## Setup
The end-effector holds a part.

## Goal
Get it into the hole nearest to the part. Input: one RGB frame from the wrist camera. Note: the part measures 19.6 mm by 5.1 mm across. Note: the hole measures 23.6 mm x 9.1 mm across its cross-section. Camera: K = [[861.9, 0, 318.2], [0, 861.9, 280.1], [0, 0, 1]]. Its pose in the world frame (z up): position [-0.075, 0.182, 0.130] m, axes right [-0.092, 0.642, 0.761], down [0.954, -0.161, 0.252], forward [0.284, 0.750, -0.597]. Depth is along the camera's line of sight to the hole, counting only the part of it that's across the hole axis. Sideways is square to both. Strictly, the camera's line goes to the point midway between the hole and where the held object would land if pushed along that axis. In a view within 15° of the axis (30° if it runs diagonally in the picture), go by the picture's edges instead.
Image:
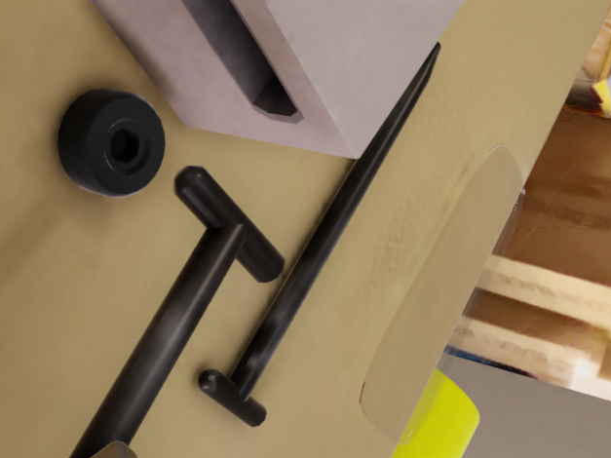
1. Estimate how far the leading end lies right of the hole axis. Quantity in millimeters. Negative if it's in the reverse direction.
+12

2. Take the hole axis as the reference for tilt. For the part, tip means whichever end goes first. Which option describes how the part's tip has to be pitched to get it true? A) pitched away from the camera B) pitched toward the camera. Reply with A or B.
B

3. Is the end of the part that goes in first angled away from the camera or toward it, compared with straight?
away

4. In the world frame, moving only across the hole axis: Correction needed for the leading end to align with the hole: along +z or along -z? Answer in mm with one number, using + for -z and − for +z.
+7

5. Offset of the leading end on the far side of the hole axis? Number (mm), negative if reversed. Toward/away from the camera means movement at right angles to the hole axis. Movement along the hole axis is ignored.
+1

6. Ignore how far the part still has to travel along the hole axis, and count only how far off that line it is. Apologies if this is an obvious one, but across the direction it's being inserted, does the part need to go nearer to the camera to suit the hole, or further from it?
nearer

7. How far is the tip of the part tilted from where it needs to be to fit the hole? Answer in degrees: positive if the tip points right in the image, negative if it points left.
-3.9°

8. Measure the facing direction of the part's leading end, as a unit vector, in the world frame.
[-0.67, 0.73, -0.16]

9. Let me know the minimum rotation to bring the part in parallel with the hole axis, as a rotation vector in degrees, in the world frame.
[7, 7, 3]

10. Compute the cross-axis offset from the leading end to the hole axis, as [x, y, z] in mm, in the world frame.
[-6.9, -7.0, -7.2]

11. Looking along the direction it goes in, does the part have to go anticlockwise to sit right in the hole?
No
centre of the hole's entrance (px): [238, 51]
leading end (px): [239, 212]
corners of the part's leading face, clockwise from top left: [179, 160], [203, 156], [294, 259], [270, 260]
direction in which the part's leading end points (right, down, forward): [0.40, -0.80, 0.45]
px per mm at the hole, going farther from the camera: 3.7
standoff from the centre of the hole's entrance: 17 mm
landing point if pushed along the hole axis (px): [310, 111]
